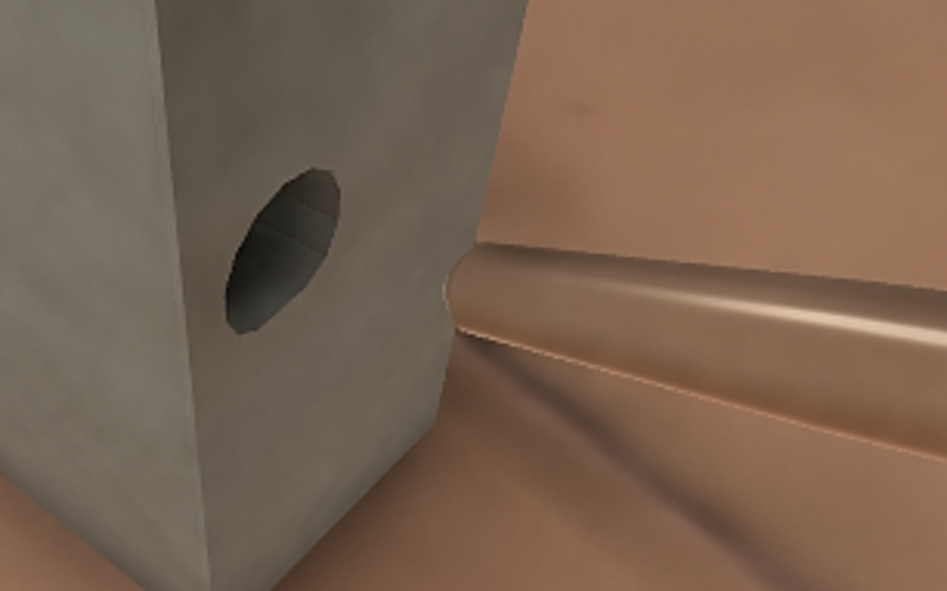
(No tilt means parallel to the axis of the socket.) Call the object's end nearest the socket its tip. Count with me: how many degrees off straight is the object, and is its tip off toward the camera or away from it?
12 degrees, away from the camera.
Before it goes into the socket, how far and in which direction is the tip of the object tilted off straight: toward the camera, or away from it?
12° away from the camera
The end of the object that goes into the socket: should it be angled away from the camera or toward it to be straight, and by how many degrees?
Toward the camera, 12°
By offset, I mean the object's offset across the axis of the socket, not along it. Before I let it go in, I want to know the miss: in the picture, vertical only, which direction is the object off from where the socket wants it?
Up
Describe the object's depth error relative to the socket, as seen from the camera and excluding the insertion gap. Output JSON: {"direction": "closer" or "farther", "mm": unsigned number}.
{"direction": "closer", "mm": 1.5}
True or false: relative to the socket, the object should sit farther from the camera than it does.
True
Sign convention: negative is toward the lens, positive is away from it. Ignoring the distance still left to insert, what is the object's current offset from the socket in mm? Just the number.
-1.5
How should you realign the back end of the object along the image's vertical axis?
Tilt it down
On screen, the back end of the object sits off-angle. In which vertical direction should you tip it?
Down
